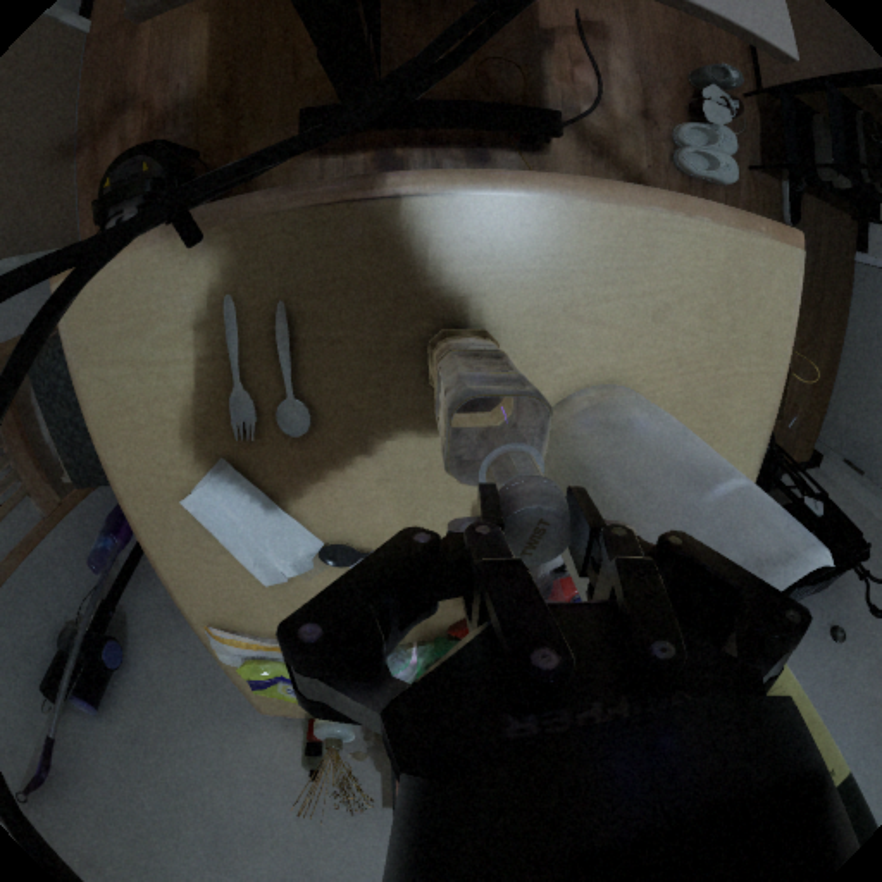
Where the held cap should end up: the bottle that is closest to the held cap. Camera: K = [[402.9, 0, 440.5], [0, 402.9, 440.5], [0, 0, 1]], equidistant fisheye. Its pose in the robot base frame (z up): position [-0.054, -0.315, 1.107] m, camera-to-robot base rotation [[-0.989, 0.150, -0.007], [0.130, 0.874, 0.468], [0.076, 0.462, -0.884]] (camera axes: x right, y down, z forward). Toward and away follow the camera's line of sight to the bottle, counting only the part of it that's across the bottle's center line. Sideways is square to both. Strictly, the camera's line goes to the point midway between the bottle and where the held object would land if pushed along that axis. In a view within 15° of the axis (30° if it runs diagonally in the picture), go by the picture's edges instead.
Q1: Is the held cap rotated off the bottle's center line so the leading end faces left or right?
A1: Right
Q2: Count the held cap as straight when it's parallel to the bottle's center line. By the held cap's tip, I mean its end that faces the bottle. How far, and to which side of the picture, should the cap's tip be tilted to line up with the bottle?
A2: 6° to the left
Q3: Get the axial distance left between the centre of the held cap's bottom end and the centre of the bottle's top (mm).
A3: 6.4 mm
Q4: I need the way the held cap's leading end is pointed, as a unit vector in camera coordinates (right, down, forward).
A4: [0.07, -0.42, 0.91]
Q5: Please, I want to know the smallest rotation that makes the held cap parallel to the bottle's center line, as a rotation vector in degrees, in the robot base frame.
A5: [-4, -8, 0]
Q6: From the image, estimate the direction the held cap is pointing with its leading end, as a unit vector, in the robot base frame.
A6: [-0.14, 0.07, -0.99]
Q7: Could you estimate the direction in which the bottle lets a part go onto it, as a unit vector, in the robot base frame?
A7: [0.00, 0.00, -1.00]
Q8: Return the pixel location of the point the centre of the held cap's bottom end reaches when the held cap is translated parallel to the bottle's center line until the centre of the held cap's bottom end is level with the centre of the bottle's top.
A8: (525, 498)
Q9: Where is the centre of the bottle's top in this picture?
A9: (522, 497)
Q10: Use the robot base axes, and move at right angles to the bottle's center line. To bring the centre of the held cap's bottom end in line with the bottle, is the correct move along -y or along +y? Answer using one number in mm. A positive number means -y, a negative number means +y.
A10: 0.8
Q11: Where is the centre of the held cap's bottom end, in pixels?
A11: (529, 507)
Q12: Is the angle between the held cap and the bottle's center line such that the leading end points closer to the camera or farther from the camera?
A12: Farther
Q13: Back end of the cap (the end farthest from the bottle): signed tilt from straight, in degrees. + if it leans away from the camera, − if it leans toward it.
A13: -6°
